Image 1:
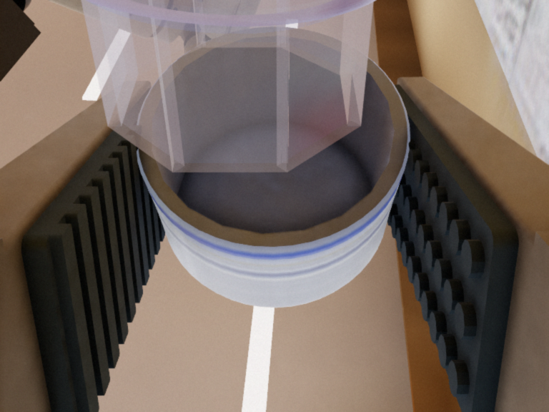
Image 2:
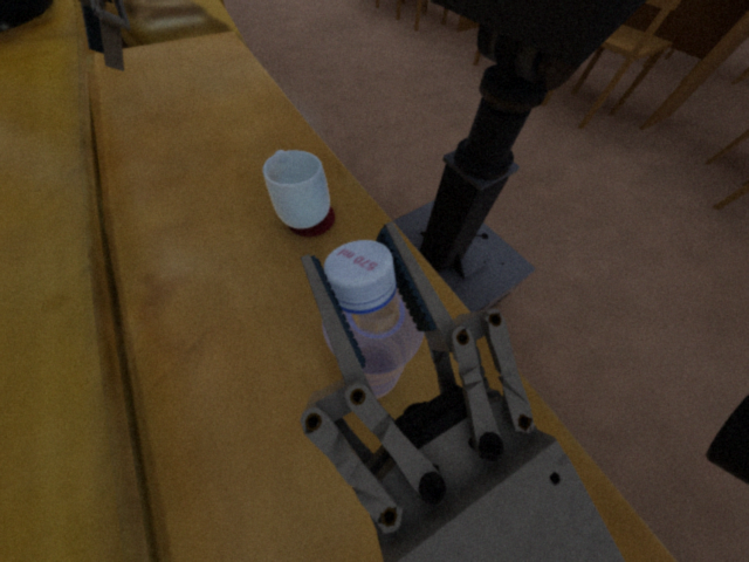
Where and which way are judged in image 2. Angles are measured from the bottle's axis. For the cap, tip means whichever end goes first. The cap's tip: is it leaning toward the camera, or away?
toward
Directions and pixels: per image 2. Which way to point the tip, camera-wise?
Away from the camera.
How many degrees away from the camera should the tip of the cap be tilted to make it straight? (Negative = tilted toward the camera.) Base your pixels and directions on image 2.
17°
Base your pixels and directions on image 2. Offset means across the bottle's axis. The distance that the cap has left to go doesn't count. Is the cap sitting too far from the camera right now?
Yes
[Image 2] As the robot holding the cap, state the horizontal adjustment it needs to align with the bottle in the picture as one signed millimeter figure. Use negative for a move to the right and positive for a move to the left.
-5.5 mm
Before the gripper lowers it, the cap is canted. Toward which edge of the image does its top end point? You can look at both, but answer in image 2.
Left
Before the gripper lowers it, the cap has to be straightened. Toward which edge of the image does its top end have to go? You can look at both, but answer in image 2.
Right
